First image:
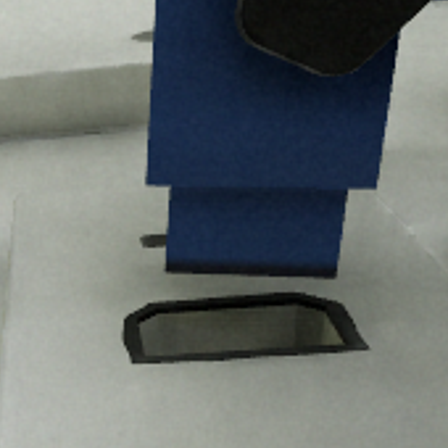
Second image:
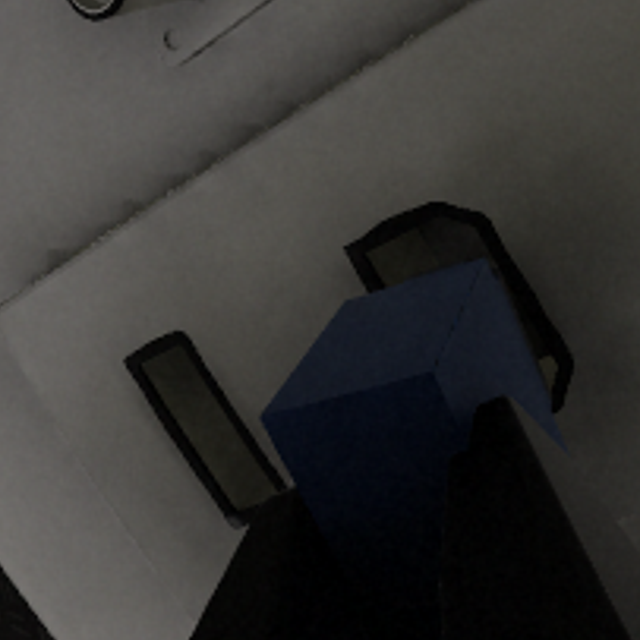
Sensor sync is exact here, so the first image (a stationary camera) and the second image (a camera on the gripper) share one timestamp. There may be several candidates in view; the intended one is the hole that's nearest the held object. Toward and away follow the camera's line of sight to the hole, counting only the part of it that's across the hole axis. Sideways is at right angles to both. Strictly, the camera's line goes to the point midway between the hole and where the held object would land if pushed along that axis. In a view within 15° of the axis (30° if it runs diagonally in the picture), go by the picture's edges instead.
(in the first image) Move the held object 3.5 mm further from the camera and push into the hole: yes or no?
No. That move goes the wrong way. Tilt the held object's tail end 3° to the left and 9° nearer to the camera, pivoting on its leading end. Roll it 10° anticlockwise, as seen from its tail end. Move the held object 3.5 mm nearer to the camera. Then slide it straight in.
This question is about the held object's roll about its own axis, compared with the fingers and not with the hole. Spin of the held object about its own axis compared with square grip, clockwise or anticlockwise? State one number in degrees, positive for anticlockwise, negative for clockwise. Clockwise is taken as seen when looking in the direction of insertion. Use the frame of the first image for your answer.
-9
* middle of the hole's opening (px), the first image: [235, 325]
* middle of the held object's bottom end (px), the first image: [248, 267]
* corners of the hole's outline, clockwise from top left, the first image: [134, 309], [320, 296], [349, 343], [144, 357]
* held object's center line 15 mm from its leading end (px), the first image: [263, 112]
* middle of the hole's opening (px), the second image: [465, 321]
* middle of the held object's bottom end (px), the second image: [484, 347]
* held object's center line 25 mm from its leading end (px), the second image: [418, 518]
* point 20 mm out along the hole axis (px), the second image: [373, 432]
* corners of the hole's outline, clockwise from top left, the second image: [361, 254], [461, 203], [572, 388], [468, 427]
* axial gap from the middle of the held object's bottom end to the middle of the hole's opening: 5.0 mm
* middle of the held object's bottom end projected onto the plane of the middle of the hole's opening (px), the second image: [502, 323]
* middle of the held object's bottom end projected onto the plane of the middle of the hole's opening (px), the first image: [245, 311]
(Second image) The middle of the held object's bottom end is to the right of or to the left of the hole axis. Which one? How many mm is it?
right, 2.8 mm
